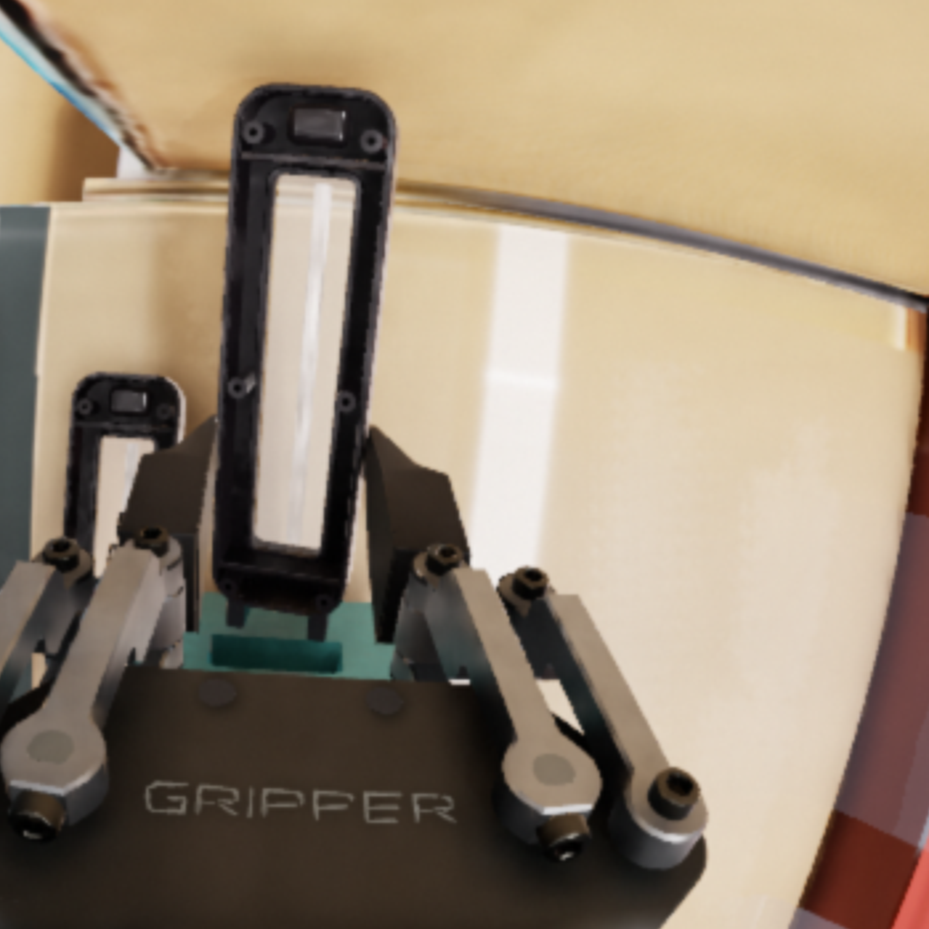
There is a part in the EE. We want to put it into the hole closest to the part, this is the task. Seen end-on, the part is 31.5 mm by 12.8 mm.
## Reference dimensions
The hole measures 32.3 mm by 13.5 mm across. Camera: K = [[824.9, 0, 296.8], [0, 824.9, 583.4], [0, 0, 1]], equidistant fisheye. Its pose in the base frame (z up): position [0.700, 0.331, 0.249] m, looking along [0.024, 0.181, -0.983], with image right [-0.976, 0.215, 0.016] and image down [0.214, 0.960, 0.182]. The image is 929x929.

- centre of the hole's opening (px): [275, 653]
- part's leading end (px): [277, 626]
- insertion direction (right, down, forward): [-0.07, 0.86, 0.50]
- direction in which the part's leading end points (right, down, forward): [-0.08, 0.86, 0.50]
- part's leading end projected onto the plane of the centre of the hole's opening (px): [276, 641]
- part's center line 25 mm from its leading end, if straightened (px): [284, 534]
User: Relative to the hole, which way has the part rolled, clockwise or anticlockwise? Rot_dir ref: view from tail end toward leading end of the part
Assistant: clockwise
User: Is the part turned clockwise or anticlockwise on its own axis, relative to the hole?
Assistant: clockwise
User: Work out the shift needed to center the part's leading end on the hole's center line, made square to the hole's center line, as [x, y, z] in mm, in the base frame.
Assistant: [0.6, 1.7, 4.9]
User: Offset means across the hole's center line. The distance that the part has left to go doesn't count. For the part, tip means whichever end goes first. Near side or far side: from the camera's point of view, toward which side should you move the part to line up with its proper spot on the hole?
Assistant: Near side
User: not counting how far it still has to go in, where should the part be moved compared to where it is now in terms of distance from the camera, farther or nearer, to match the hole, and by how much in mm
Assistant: nearer, 5.2 mm
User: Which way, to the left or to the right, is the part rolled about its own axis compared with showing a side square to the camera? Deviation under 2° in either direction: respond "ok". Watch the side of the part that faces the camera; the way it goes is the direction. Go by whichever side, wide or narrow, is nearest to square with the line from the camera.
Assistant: left
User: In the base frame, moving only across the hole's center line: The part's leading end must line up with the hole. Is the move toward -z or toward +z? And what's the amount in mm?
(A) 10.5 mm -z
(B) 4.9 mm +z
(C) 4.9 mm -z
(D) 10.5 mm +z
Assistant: B
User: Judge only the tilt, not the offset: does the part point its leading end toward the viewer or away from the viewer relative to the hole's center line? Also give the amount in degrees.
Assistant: 0°
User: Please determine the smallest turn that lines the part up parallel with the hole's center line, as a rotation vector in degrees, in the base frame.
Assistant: [0, 0, 0]
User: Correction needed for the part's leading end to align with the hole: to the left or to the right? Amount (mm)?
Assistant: 0.0 mm
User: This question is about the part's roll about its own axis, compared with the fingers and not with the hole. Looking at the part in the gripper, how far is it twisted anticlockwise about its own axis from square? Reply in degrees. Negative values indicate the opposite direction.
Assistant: -12
